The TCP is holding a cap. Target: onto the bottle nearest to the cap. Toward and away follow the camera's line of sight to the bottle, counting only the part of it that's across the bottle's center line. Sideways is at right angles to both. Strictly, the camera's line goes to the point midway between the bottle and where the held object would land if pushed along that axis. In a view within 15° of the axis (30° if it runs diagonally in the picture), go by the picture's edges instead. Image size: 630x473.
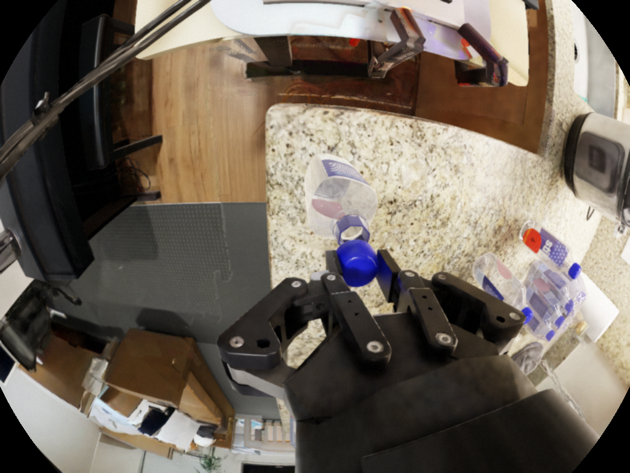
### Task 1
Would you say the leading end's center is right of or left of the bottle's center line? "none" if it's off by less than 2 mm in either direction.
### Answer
Left
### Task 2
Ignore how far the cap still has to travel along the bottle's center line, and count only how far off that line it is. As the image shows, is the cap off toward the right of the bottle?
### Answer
No
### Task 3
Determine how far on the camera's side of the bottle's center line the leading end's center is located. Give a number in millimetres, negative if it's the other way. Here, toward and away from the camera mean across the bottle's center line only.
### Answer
-5.8
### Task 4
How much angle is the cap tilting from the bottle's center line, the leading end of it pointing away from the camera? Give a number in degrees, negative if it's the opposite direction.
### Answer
3.9
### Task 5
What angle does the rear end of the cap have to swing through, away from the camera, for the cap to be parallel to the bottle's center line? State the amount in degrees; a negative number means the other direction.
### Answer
3.9
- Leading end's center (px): x=354, y=256
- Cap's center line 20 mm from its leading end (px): x=358, y=272
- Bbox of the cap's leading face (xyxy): [333, 238, 374, 273]
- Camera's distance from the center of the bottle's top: 19.0 cm
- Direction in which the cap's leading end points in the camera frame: [-0.02, -0.46, 0.89]
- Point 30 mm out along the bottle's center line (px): x=363, y=261
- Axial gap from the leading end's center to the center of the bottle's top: 14.2 mm
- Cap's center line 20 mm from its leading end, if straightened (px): x=359, y=273
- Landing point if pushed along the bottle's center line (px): x=350, y=246
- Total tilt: 4.1 degrees
